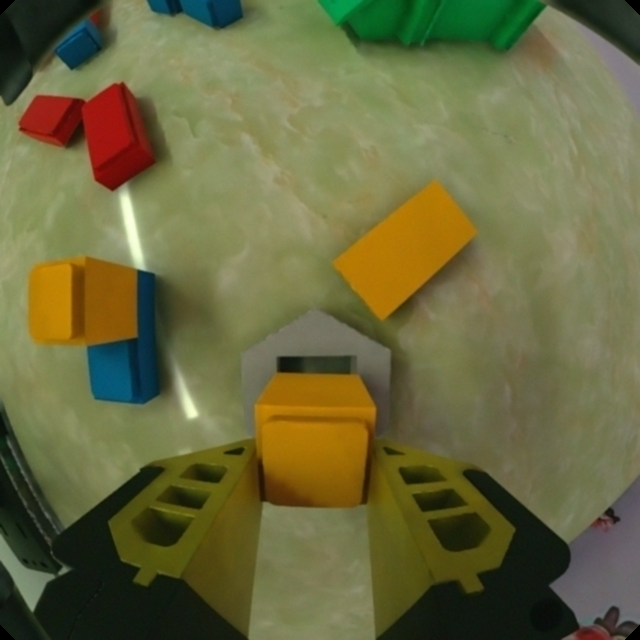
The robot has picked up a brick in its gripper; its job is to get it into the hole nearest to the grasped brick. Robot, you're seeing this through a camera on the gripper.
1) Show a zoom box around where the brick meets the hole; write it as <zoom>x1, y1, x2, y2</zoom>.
<zoom>230, 300, 420, 490</zoom>
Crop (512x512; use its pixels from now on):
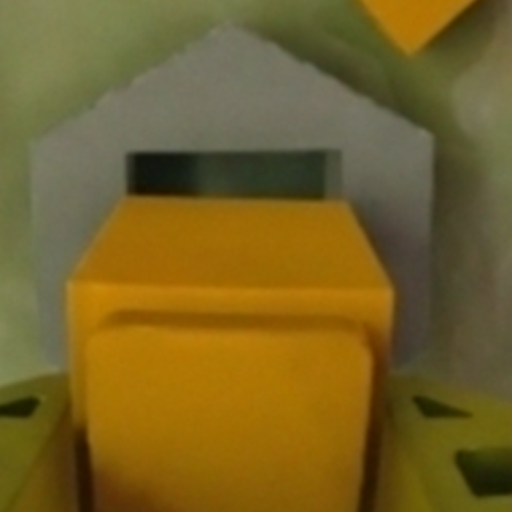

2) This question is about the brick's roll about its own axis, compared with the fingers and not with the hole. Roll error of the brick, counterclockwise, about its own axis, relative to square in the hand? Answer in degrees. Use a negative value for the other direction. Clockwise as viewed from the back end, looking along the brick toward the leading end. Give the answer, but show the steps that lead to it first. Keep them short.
Across its leading end, its midline runs from [124, 300] to [341, 305]
Square in the fingers, that would run from [124, 302] to [341, 303]
So it's rolled about 1° clockwise
=> -1

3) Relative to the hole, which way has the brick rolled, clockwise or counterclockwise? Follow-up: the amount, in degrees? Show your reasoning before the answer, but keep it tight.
Across its leading end, its midline runs from [124, 300] to [341, 305]
Matched to the hole, that would run from [124, 303] to [341, 302]
So it's rolled about 2° clockwise
=> 2 degrees clockwise

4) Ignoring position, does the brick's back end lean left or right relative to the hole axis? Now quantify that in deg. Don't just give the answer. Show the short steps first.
Leading end at [232, 304]
30 mm back along its center line: [229, 396]
If it were straight, that would be at [245, 392]
The difference has a component of 16.5 px left
At about 9.11 px/mm, that's 16.5 / 9.11 = 1.8 mm
Its back end leans asin(1.8 / 30) = 3° that way, so its leading end points right
=> 3 degrees left

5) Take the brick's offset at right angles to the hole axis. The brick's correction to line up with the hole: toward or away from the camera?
Toward

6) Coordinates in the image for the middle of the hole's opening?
[235, 256]

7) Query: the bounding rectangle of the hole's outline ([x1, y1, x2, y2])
[124, 148, 342, 355]

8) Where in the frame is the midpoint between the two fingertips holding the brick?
[228, 410]

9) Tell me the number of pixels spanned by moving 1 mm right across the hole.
6.5

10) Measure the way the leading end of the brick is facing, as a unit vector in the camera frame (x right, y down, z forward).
[0.00, -0.05, 1.00]

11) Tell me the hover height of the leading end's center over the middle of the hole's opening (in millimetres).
8.3

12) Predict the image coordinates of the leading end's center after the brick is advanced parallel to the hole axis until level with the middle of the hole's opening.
[230, 286]
